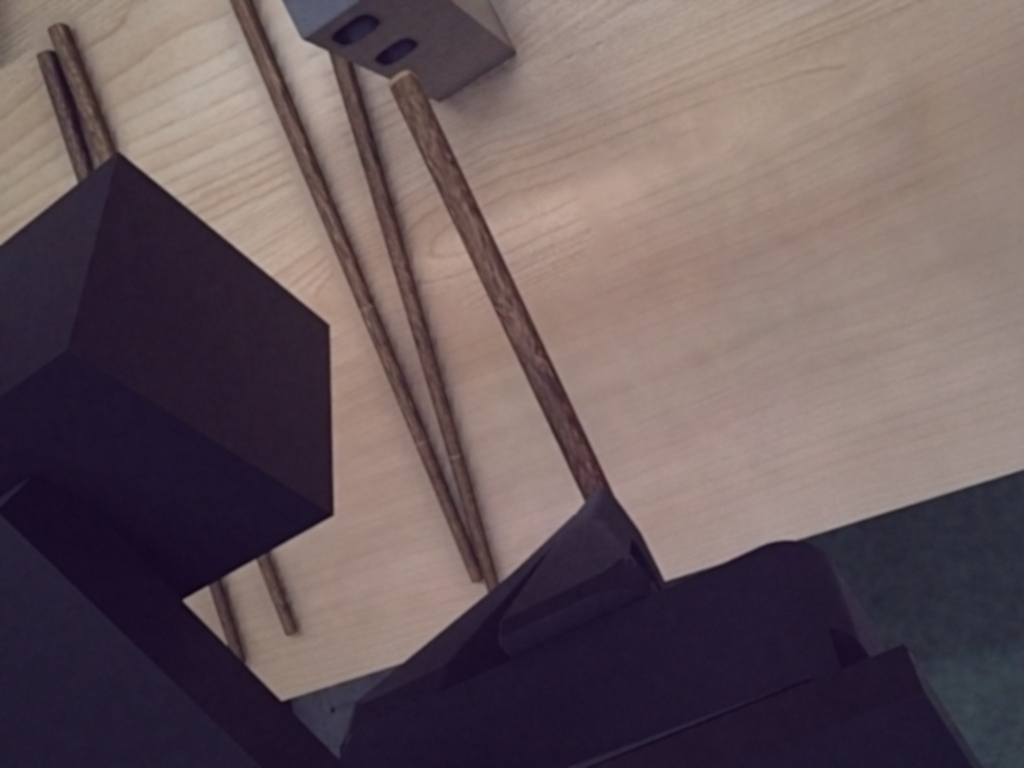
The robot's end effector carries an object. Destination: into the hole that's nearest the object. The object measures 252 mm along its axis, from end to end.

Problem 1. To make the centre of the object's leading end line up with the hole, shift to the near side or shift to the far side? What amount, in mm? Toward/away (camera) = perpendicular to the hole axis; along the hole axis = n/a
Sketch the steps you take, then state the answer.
Leading end at [402, 80], hole at [356, 30]
Gap along the axis ≈ 16.9 mm
Pushed straight in, it lands at [372, 21]
Its miss has a component of 0.4 px to the far side
Scale that way ≈ 1.65 px/mm
Offset = 0.4 / 1.65 = 0.2 mm
Final answer: 0.2 mm to the near side
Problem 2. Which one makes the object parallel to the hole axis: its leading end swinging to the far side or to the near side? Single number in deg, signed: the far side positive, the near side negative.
-18
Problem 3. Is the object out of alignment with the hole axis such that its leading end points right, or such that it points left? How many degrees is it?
2° right
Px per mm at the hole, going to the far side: 1.6
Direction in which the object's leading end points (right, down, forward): [-0.39, -0.86, 0.32]
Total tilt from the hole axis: 18°
